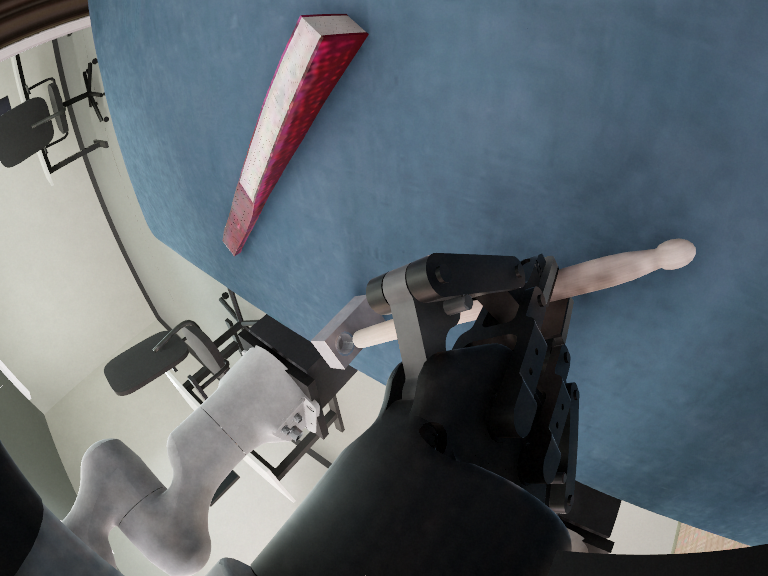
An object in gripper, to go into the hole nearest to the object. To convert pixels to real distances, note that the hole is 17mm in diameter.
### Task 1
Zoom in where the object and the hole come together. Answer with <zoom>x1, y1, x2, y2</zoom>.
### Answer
<zoom>320, 290, 420, 390</zoom>
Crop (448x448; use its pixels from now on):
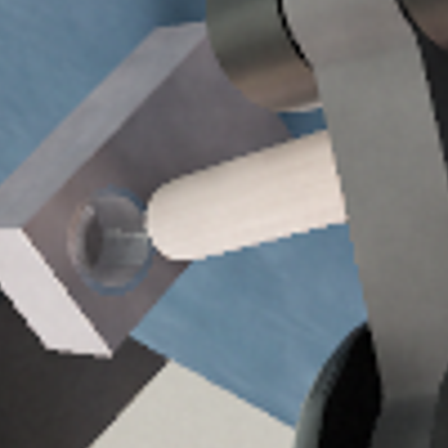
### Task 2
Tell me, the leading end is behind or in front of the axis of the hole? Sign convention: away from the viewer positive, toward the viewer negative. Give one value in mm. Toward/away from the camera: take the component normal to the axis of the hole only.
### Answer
5
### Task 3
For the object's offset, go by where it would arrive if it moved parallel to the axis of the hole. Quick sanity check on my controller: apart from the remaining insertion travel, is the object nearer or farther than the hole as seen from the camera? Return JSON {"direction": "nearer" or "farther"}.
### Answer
{"direction": "farther"}
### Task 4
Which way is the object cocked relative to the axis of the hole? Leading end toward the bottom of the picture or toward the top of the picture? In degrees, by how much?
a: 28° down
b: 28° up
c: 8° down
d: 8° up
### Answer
c
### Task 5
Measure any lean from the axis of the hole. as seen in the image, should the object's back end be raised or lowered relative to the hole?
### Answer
it should be lowered.
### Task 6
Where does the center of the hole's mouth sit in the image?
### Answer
(113, 240)
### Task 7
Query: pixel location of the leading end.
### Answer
(173, 222)
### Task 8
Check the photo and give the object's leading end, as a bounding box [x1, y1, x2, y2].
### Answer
[142, 185, 204, 260]
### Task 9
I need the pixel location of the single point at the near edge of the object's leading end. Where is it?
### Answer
(142, 222)
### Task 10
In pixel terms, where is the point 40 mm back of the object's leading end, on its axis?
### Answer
(317, 187)
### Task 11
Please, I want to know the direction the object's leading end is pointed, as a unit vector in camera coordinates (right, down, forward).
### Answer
[-0.64, 0.25, 0.73]
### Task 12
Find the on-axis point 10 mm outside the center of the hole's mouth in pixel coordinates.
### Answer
(146, 241)
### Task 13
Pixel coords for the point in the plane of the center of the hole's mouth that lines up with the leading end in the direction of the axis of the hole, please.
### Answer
(135, 222)
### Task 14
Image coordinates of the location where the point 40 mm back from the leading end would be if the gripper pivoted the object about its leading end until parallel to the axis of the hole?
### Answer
(328, 223)
